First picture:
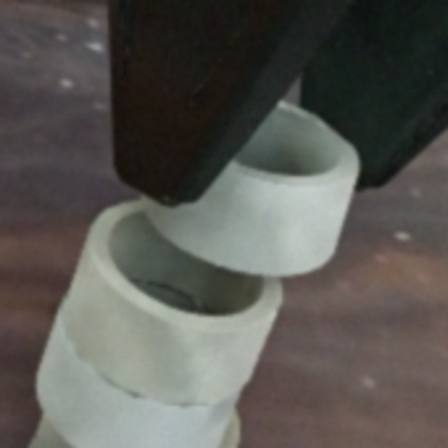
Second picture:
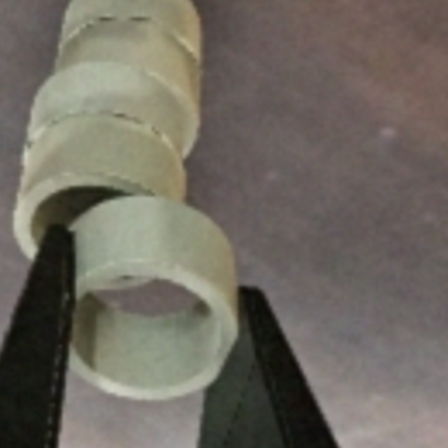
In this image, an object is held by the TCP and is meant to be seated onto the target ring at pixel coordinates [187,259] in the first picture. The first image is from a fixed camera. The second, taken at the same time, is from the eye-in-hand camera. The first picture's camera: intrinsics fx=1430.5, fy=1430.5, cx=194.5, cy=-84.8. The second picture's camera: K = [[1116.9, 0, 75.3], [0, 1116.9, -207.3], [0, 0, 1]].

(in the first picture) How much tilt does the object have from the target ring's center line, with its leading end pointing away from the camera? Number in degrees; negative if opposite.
-4
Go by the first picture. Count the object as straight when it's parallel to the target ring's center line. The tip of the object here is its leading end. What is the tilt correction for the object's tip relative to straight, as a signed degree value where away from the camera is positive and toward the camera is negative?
+4°
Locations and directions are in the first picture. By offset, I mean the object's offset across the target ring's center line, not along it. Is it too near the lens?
No
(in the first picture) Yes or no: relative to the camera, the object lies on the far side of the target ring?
Yes
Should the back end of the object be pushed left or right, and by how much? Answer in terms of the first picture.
Right, 4°
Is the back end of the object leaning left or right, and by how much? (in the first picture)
Left, 4°
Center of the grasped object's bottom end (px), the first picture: (237, 221)
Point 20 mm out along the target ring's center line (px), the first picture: (247, 98)
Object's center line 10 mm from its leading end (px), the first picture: (261, 137)
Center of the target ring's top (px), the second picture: (97, 234)
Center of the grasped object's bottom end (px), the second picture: (146, 263)
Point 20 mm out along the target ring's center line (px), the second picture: (81, 384)
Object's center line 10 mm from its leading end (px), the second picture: (144, 330)
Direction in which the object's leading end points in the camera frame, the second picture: [0.09, -0.38, 0.92]
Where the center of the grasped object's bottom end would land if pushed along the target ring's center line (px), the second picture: (148, 240)
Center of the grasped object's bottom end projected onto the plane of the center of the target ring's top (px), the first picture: (227, 246)
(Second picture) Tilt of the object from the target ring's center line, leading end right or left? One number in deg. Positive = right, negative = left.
-1
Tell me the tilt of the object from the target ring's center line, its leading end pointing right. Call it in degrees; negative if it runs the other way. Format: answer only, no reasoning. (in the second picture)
-1
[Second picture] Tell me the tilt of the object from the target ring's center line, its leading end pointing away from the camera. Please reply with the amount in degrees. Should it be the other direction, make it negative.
+6
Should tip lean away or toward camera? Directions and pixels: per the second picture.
toward
